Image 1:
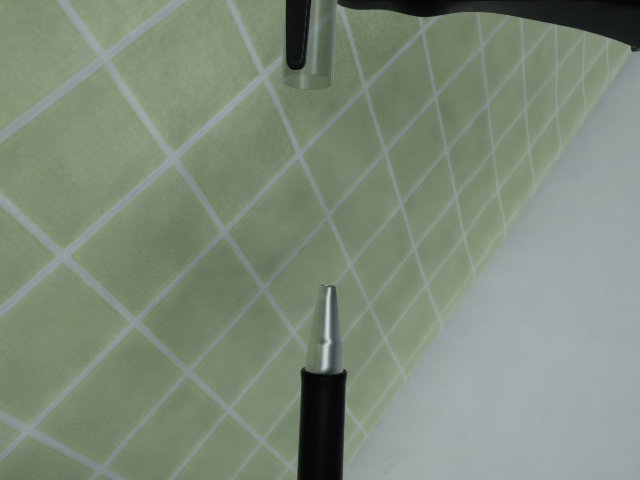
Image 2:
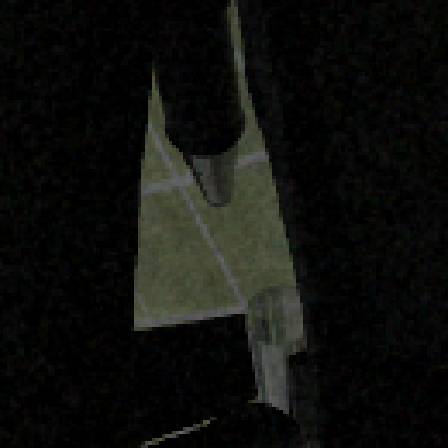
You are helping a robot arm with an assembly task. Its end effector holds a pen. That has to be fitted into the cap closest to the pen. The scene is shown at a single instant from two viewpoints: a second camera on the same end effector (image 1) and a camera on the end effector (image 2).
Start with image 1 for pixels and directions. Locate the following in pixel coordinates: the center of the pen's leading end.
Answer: (327, 285)
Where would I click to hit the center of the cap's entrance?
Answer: (307, 82)
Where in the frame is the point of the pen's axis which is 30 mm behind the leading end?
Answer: (320, 451)
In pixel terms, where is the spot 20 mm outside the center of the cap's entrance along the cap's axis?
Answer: (302, 188)
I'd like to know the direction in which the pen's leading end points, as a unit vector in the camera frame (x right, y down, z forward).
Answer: [0.04, -1.00, 0.02]
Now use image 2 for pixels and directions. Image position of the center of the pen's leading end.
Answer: (219, 196)
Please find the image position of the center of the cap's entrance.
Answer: (280, 314)
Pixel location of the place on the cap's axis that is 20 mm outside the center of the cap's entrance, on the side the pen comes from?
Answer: (272, 247)
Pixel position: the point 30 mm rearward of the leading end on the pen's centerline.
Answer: (190, 41)
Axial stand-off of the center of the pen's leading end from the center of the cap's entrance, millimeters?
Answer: 38 mm
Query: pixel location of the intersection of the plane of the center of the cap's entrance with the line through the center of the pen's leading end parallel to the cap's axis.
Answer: (243, 332)
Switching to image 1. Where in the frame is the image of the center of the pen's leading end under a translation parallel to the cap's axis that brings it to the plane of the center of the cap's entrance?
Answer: (336, 80)
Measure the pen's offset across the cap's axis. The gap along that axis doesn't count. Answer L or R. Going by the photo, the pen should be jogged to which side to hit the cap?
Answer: L
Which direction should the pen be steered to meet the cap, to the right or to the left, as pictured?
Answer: It should be steered to the left.
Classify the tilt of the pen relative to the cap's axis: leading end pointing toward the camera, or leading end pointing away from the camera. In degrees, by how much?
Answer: 0°
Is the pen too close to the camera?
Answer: Yes.
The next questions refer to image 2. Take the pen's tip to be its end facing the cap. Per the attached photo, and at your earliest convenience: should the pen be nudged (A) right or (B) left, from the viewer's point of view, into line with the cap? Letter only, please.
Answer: A
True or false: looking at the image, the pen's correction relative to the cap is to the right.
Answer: True
